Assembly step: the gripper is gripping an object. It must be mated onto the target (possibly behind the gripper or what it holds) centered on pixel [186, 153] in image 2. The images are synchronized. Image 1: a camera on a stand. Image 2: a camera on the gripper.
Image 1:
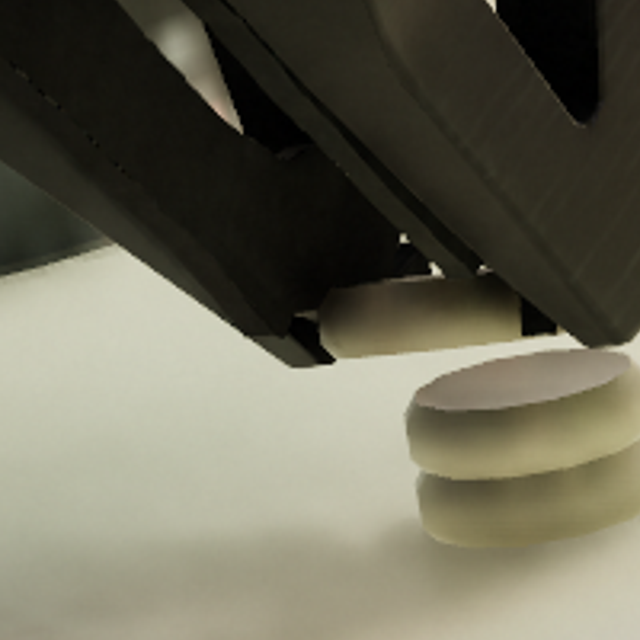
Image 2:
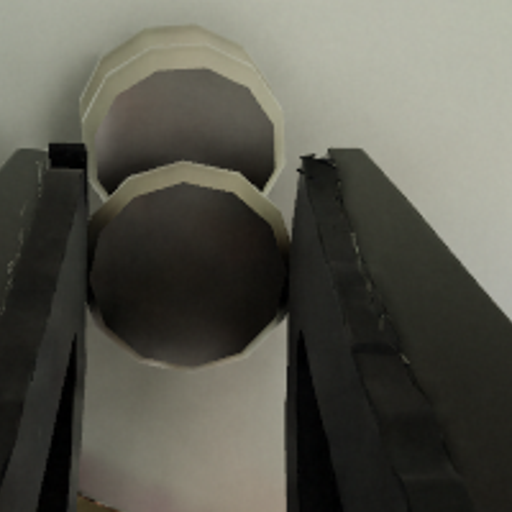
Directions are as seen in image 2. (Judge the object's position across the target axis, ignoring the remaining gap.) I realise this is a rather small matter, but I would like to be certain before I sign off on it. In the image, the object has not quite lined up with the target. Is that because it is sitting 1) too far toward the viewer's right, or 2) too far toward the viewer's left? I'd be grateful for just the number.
2

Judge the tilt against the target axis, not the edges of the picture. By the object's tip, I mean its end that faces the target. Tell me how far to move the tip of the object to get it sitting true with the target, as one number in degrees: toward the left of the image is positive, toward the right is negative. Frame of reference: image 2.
2°

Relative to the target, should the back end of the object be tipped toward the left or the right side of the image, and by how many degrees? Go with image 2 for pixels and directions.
Toward the right side, 2 degrees

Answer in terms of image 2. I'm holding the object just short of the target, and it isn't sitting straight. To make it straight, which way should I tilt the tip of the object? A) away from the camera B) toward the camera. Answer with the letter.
B

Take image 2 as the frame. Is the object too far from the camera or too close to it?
Too far from the camera, by 7.3 mm.
